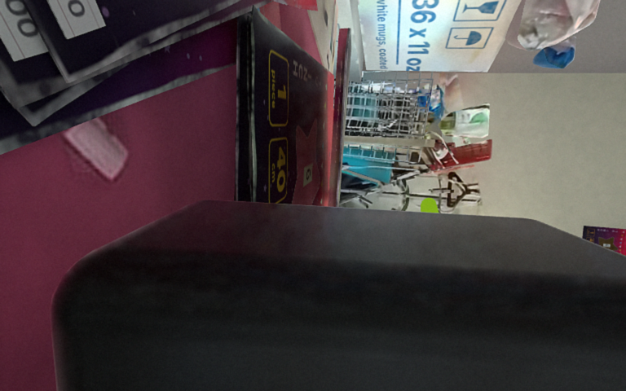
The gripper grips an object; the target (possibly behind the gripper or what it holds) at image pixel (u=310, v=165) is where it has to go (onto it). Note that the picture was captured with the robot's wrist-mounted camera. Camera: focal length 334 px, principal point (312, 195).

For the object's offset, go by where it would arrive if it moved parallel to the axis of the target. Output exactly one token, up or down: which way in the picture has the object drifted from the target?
up
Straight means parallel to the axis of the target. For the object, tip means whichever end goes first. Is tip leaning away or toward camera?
toward
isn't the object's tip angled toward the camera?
yes
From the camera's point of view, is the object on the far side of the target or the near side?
The near side
